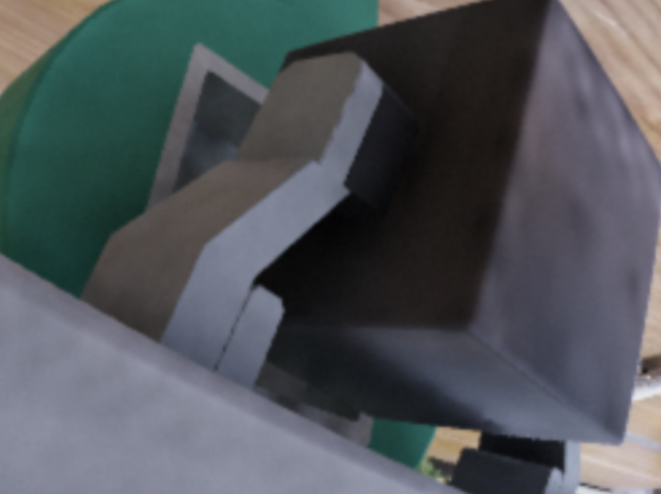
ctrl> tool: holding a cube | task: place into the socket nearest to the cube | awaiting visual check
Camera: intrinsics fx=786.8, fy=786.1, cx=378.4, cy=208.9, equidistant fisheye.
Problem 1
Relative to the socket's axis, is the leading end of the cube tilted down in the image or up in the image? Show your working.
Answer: Leading end at (328, 242)
50 mm back along its center line: (567, 231)
If it were straight, that would be at (560, 174)
The difference has a component of 56.0 px down in the image
At about 6.5 px/mm, that's 56.0 / 6.5 = 8.6 mm
Its back end leans asin(8.6 / 50) = 10° that way, so its leading end points up in the image
Answer: up
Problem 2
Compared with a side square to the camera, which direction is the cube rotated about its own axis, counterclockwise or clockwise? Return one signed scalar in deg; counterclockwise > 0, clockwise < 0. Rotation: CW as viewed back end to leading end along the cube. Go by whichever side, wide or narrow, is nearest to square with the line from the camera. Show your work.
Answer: Across its leading end, its midline runs from (284, 373) to (368, 127)
Square to the camera, that would run from (335, 380) to (323, 104)
So it's rolled about 30° clockwise
Answer: -30
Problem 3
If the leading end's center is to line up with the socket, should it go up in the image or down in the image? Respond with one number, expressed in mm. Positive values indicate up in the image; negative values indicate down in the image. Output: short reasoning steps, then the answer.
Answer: Leading end at (328, 242), socket at (283, 251)
Gap along the axis ≈ 13.2 mm
Pushed straight in, it lands at (282, 255)
Its miss has a component of 4.0 px down in the image
Scale that way ≈ 4.93 px/mm
Offset = 4.0 / 4.93 = 0.8 mm
Answer: 0.8
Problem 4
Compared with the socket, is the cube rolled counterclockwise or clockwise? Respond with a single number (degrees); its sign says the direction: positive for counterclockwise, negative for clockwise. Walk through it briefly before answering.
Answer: Across its leading end, its midline runs from (284, 373) to (368, 127)
Matched to the socket, that would run from (291, 376) to (362, 122)
So it's rolled about 4° clockwise
Answer: -4
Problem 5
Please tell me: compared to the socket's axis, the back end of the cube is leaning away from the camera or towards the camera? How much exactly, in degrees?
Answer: towards, 2°
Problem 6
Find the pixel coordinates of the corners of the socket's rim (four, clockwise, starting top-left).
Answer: (207, 68), (388, 190), (358, 423), (135, 337)
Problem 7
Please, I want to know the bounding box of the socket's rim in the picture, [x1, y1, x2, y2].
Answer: [135, 68, 388, 423]
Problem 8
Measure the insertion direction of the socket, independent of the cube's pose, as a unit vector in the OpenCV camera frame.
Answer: [-0.75, 0.23, 0.62]
